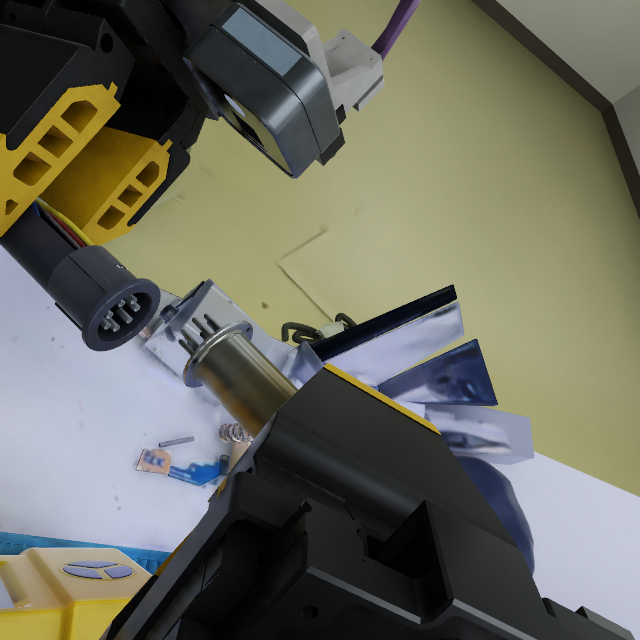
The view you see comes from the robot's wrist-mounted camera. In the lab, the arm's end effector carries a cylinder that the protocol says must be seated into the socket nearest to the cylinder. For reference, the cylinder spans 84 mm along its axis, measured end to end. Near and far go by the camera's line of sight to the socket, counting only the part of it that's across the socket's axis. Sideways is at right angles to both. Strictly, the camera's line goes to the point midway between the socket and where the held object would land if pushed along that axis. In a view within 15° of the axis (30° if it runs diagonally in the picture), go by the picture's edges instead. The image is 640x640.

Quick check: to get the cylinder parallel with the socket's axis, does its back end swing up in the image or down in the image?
Up

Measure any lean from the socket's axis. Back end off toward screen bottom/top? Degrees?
Toward screen bottom, 3°

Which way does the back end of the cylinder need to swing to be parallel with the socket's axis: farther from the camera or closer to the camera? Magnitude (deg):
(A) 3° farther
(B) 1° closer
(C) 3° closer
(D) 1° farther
A

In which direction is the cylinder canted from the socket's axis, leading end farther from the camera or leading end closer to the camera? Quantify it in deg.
Farther, 3°

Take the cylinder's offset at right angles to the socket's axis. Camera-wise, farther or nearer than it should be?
Farther
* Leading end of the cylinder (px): (193, 328)
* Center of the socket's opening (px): (125, 317)
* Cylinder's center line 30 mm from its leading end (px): (252, 389)
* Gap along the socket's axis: 18 mm
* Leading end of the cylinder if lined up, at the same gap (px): (162, 353)
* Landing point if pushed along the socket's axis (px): (157, 294)
